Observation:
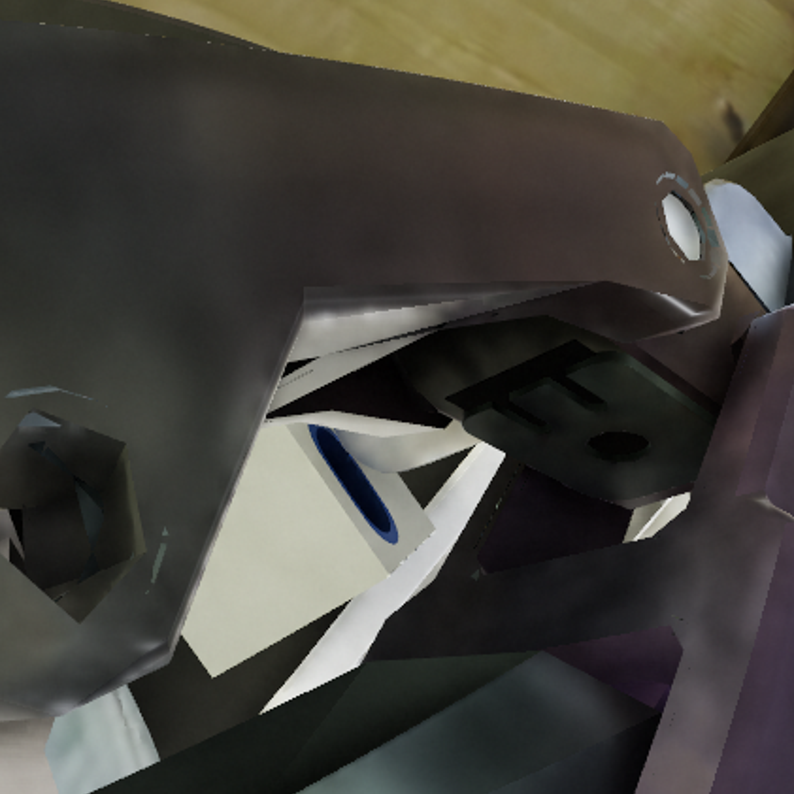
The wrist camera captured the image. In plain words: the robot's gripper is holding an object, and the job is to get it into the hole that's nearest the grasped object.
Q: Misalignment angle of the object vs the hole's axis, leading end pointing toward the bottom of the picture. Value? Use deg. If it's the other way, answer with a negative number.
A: -11

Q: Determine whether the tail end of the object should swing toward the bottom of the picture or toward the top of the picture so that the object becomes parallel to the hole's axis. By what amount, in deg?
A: Up, 11°

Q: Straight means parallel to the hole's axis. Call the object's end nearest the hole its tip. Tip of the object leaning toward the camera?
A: No

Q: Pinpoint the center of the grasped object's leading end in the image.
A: (337, 428)

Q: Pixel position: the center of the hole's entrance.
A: (353, 480)

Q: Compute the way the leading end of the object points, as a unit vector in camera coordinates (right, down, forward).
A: [-0.62, 0.20, 0.76]

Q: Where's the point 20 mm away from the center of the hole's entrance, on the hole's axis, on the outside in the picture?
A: (435, 424)

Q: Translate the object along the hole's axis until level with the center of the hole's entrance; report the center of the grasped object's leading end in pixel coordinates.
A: (328, 434)
